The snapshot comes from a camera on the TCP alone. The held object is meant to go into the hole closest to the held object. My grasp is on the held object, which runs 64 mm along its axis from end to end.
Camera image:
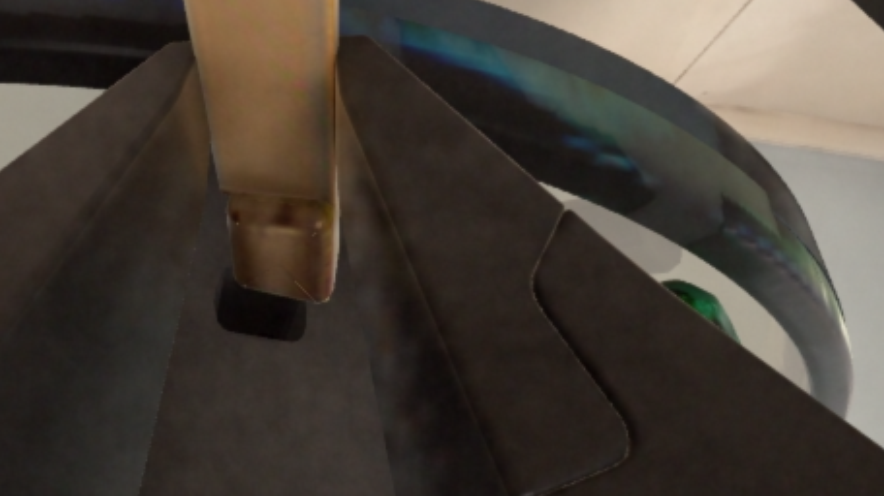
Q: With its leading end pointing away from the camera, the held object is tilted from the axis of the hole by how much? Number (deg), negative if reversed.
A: -1
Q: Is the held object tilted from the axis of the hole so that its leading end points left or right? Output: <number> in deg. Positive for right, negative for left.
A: 13
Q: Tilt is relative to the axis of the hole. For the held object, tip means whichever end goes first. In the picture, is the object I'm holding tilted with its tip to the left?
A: No
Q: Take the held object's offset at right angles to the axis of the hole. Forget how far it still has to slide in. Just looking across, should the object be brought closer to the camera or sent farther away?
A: farther away
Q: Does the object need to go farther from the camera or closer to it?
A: Farther from the camera, by 9.8 mm.
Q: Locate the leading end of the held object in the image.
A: (287, 269)
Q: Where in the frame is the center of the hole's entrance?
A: (260, 300)
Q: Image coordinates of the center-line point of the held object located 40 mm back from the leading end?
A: (270, 62)
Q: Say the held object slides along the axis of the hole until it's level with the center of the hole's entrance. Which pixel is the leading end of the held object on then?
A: (261, 352)
